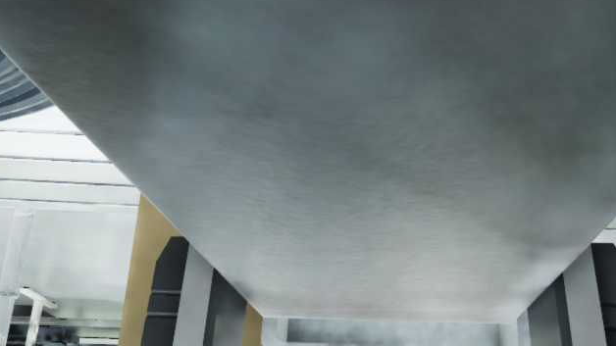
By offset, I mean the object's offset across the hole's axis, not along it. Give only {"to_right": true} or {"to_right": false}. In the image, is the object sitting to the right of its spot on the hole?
{"to_right": false}
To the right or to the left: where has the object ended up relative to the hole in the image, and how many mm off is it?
To the left, 2.9 mm
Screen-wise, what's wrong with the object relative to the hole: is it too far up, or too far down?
It's too far up on the screen.
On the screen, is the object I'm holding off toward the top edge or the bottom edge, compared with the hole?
top
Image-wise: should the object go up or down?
Down
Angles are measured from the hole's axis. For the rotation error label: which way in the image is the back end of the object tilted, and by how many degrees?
Left, 3.7°
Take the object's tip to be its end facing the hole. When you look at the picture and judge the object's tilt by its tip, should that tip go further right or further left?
The tip should go further left.
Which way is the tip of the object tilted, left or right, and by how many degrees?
Right, 3.7 degrees
